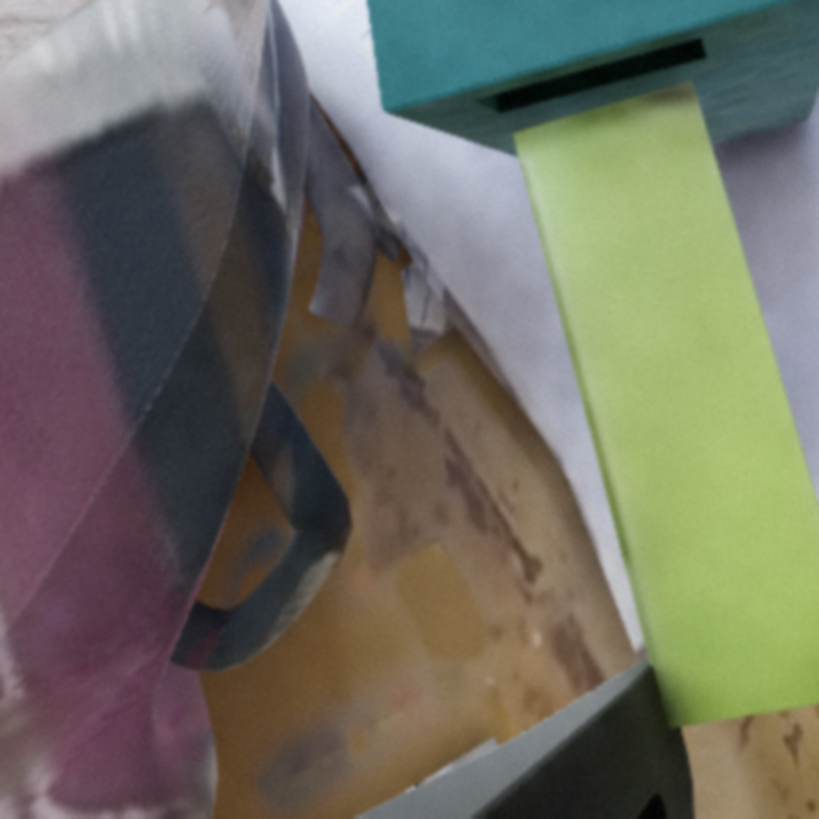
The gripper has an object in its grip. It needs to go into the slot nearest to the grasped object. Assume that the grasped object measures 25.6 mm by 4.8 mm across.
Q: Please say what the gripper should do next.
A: Tilt the object's tail end 3 deg left and 7 deg toward the camera, pivoting on its leading end. Turn it 2 deg counterclockwise, as seen from its tail end. Shift the object 2.0 mm toward the camera. Then slide it straight in.

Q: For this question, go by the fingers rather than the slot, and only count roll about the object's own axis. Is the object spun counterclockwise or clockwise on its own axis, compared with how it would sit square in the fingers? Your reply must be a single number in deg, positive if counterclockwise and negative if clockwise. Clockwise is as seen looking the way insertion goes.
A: -2

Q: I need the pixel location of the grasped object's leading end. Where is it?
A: [602, 108]

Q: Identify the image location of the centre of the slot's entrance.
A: [592, 78]

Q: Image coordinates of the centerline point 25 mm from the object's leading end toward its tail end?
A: [653, 288]

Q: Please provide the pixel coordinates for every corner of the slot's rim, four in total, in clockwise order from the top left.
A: [472, 100], [701, 37], [707, 57], [499, 113]

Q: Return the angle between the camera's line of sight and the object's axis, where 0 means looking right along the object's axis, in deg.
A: 84

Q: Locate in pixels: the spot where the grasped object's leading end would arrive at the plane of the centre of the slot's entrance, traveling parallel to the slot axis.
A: [596, 81]
